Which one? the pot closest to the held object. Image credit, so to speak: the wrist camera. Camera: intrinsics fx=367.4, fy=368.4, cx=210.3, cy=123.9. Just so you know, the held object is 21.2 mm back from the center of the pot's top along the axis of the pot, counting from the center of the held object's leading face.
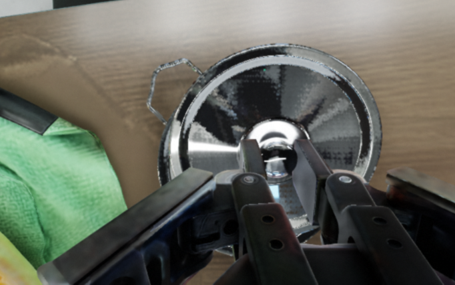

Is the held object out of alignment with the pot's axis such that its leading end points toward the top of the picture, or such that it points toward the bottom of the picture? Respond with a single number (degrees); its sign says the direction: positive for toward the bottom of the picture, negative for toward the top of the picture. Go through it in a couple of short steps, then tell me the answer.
Leading end at (273, 149)
10 mm back along its center line: (277, 158)
If it were straight, that would be at (275, 151)
The difference has a component of 7.6 px toward the bottom of the picture
At about 2.26 px/mm, that's 7.6 / 2.26 = 3.4 mm
Its rear end leans asin(3.4 / 10) = 20° that way, so its leading end points toward the top of the picture
Answer: -20
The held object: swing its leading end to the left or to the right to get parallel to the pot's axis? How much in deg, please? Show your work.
Leading end at (273, 149)
10 mm back along its center line: (277, 158)
If it were straight, that would be at (275, 151)
The difference has a component of 2.2 px to the right
At about 2.29 px/mm, that's 2.2 / 2.29 = 1.0 mm
Its rear end leans asin(1.0 / 10) = 6° that way, so its leading end points to the left
Answer: right, 6°
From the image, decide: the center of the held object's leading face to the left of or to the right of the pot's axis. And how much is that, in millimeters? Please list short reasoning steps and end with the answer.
Leading end at (273, 149), pot at (248, 165)
Gap along the axis ≈ 21.2 mm
Pushed straight on, it lands at (271, 145)
Its miss has a component of 22.7 px to the right
Scale that way ≈ 1.91 px/mm
Offset = 22.7 / 1.91 = 11.9 mm
Answer: right, 11.9 mm
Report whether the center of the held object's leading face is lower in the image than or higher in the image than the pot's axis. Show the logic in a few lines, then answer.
Leading end at (273, 149), pot at (248, 165)
Gap along the axis ≈ 21.2 mm
Pushed straight on, it lands at (271, 145)
Its miss has a component of 20.6 px toward the top of the picture
Scale that way ≈ 1.89 px/mm
Offset = 20.6 / 1.89 = 10.9 mm
Answer: higher
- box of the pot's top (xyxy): [157, 71, 346, 259]
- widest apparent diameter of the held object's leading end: 213 px
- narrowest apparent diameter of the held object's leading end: 190 px
